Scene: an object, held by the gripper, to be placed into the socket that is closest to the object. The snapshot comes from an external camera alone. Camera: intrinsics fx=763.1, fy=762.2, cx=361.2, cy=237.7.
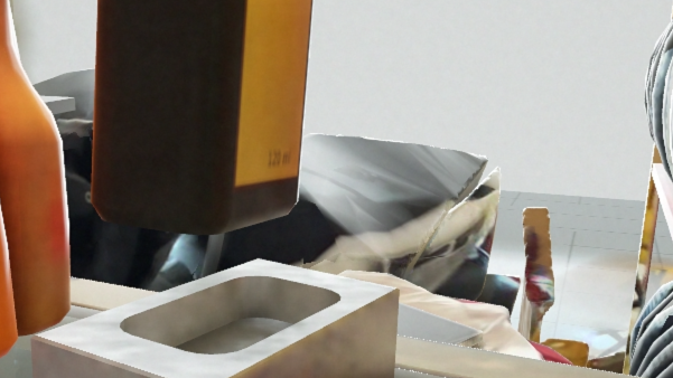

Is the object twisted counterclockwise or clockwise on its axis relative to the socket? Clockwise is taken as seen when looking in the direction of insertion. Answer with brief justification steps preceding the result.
Across its leading end, its midline runs from (148, 207) to (260, 223)
Matched to the socket, that would run from (156, 206) to (253, 225)
So it's rolled about 13° counterclockwise
=> counterclockwise
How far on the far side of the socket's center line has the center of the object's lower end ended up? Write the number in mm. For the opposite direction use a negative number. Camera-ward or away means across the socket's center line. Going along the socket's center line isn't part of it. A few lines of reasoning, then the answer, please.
Leading end at (203, 215), socket at (238, 309)
Gap along the axis ≈ 24.1 mm
Pushed straight in, it lands at (203, 303)
Its miss has a component of 6.5 px away from the camera
Scale that way ≈ 1.23 px/mm
Offset = 6.5 / 1.23 = 5.3 mm
=> 5.3
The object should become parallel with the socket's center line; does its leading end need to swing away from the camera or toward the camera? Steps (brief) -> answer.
If it were straight, the object would be seen about 78° from end-on
It's seen about 81° from end-on
Its top leans 81 - 78 = 3° away from the camera, so its leading end points toward the camera
=> away
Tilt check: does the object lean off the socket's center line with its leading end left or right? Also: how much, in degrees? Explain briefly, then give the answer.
Leading end at (203, 215)
50 mm back along its center line: (214, 18)
If it were straight, that would be at (202, 16)
The difference has a component of 11.8 px right
At about 4.13 px/mm, that's 11.8 / 4.13 = 2.9 mm
Its top leans asin(2.9 / 50) = 3° that way, so its leading end points left
=> 3 degrees left
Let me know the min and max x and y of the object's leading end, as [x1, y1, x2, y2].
[82, 198, 300, 238]
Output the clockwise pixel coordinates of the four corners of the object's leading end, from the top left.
(82, 219), (198, 198), (300, 212), (209, 238)
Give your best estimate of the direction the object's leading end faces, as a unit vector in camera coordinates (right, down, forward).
[-0.09, 0.98, 0.17]
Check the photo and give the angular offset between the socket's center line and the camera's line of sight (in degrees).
71
